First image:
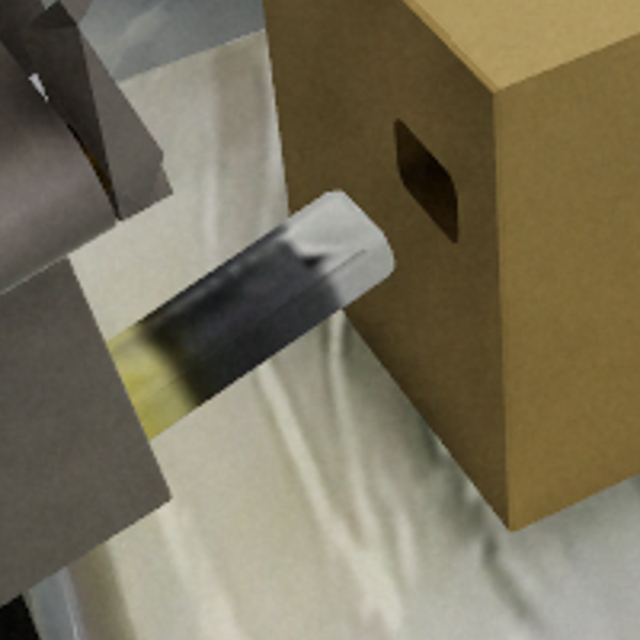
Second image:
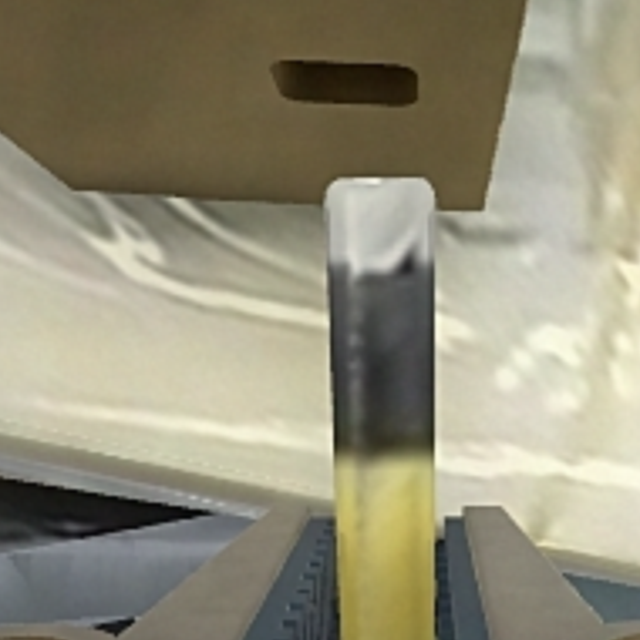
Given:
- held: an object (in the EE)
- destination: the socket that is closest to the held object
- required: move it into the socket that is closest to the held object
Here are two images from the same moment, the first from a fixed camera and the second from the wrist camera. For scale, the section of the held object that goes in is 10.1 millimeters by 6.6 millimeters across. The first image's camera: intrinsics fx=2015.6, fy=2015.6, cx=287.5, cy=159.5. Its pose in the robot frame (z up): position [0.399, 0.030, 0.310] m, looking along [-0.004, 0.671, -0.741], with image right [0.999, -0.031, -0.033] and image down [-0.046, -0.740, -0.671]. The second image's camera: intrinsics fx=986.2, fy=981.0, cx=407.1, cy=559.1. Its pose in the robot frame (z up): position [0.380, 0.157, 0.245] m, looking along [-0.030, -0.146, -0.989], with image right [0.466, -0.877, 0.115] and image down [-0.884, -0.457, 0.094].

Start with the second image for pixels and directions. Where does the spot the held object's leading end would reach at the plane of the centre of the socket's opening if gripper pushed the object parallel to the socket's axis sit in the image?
x=384, y=83

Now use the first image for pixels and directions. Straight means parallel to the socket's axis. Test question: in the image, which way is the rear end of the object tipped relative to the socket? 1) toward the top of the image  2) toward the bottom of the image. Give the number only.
2

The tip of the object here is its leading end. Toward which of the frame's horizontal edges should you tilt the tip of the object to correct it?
Toward the bottom edge

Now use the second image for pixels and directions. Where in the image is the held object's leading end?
x=380, y=179

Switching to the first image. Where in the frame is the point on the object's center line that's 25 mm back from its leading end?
x=167, y=365

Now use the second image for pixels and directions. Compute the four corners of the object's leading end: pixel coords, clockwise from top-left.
x=323, y=178, x=434, y=176, x=433, y=180, x=329, y=181

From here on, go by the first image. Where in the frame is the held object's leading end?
x=370, y=225

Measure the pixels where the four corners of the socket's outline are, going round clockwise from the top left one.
x=393, y=111, x=456, y=181, x=460, y=251, x=398, y=180

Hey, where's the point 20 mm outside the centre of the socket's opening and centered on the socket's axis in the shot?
x=254, y=251

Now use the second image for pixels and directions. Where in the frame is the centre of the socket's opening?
x=346, y=84

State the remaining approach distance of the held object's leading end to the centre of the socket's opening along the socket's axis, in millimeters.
8 mm

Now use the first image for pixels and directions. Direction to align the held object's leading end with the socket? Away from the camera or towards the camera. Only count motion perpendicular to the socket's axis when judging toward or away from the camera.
away

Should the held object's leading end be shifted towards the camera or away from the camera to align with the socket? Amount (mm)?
away, 3 mm

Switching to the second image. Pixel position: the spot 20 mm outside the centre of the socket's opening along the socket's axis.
x=337, y=305

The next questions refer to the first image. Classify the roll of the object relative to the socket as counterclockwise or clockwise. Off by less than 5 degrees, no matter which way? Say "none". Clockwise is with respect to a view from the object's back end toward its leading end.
none

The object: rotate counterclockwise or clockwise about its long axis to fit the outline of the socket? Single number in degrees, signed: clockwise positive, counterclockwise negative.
-1

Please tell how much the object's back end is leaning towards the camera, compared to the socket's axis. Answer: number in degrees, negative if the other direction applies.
-7

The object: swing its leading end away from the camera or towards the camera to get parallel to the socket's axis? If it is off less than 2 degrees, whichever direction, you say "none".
away

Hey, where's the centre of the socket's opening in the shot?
x=426, y=180

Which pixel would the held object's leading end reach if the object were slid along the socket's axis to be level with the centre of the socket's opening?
x=442, y=195

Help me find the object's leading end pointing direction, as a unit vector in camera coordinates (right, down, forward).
[0.82, -0.55, 0.16]

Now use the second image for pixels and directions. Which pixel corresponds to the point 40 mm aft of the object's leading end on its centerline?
x=388, y=587
